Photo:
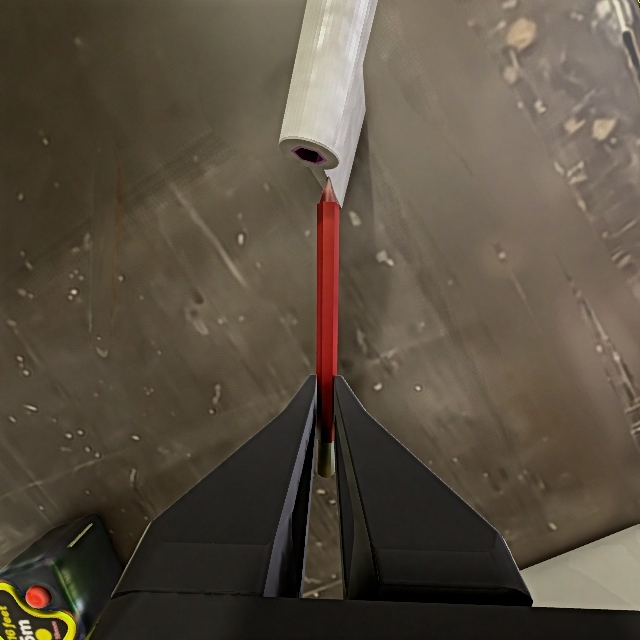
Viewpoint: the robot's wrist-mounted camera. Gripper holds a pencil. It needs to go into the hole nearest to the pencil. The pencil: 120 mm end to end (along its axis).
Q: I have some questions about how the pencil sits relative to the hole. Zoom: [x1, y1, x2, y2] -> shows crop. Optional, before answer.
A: [210, 90, 390, 270]
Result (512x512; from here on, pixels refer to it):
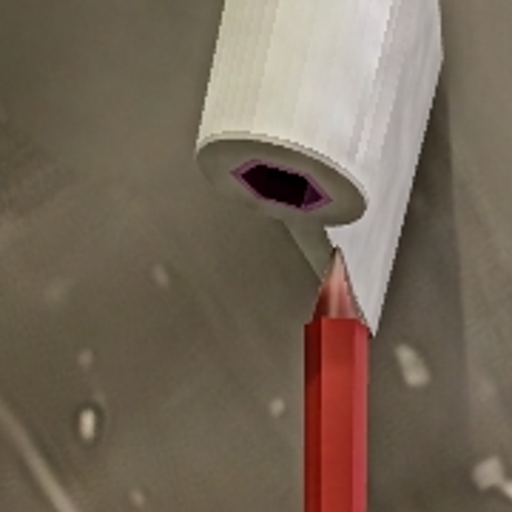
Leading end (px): (337, 245)
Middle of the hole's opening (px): (281, 187)
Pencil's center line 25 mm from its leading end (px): (335, 442)
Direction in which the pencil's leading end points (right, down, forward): [0.01, -0.99, -0.13]
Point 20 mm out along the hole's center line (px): (244, 355)
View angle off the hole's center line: 69.4°
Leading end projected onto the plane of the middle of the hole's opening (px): (342, 224)
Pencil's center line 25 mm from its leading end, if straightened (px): (292, 438)
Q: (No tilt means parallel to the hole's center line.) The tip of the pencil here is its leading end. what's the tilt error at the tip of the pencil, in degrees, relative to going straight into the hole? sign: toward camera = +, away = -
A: -3.2°
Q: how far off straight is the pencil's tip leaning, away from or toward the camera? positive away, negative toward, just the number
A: +3.2°
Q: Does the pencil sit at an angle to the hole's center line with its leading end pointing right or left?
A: Left
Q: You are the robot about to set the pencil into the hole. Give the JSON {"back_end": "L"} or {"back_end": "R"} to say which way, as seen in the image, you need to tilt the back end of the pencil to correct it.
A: {"back_end": "L"}
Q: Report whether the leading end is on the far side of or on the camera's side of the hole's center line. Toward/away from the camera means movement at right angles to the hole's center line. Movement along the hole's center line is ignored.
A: Far side
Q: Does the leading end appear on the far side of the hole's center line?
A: Yes
